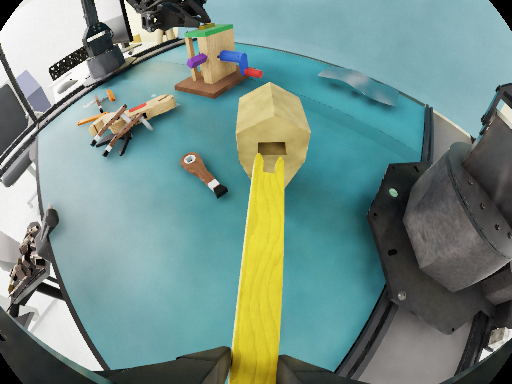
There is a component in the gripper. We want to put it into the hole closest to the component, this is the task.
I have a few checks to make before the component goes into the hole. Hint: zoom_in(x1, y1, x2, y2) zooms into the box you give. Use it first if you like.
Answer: zoom_in(180, 110, 340, 270)
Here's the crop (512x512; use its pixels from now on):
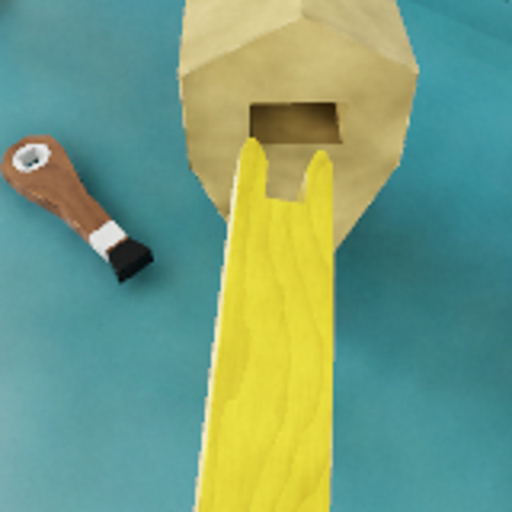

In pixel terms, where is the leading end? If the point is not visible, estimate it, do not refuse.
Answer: (283,155)

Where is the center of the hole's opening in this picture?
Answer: (297,123)

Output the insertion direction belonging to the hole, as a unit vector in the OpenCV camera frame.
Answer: [-0.01, -0.82, 0.58]

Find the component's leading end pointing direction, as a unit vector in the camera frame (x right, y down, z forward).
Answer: [0.08, -0.80, 0.60]

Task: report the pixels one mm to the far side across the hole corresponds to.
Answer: 3.2

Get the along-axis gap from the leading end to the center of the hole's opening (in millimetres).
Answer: 17.3 mm

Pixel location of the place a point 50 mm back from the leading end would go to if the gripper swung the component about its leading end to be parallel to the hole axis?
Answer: (297,385)

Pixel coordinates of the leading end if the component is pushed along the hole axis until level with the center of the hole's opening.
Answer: (279,99)

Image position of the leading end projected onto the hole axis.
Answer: (302,180)

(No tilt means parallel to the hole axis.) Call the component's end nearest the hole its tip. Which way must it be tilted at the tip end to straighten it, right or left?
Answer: left

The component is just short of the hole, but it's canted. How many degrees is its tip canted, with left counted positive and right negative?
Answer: -5°

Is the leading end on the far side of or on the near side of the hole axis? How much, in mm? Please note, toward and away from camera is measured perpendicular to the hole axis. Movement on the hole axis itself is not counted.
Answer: near side, 7.8 mm

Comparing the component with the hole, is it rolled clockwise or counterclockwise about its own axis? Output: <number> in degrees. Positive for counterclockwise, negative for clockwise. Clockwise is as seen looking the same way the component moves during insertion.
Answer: -10

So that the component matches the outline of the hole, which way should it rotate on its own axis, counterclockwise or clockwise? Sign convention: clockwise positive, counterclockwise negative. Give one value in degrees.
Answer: -10

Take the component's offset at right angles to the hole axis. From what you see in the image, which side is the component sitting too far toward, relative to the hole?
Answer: The left

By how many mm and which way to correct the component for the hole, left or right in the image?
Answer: 3.5 mm right

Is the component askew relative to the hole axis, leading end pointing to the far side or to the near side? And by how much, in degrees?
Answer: far side, 2 degrees

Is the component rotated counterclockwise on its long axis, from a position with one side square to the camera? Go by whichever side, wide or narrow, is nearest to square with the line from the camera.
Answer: no

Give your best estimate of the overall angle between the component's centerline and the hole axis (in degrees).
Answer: 5 degrees
